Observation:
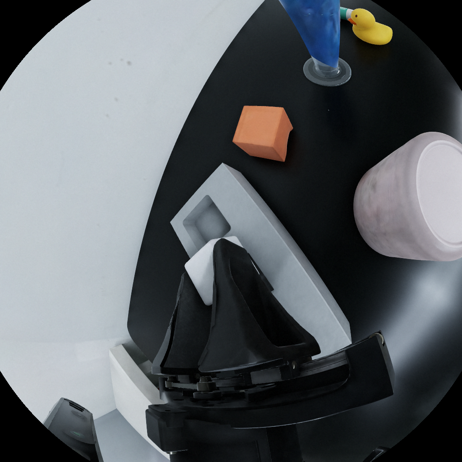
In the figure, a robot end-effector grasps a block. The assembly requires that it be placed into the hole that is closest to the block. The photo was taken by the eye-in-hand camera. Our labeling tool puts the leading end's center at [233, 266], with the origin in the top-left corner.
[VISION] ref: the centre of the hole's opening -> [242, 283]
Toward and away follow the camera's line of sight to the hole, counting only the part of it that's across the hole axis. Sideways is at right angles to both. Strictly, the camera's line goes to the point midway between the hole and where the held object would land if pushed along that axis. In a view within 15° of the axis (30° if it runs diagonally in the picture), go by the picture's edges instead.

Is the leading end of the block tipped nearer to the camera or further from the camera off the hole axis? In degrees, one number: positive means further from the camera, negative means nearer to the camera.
-6
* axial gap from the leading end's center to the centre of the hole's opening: 7.5 mm
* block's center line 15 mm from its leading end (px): [220, 271]
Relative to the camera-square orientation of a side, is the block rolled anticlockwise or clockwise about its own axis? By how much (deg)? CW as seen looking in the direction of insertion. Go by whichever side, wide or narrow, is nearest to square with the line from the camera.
12° anticlockwise
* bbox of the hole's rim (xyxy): [213, 249, 275, 313]
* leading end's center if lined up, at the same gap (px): [237, 286]
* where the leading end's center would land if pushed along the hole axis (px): [238, 264]
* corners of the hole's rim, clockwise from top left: [213, 275], [246, 249], [275, 291], [238, 313]
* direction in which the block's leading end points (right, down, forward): [0.58, -0.06, 0.81]
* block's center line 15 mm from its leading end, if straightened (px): [222, 270]
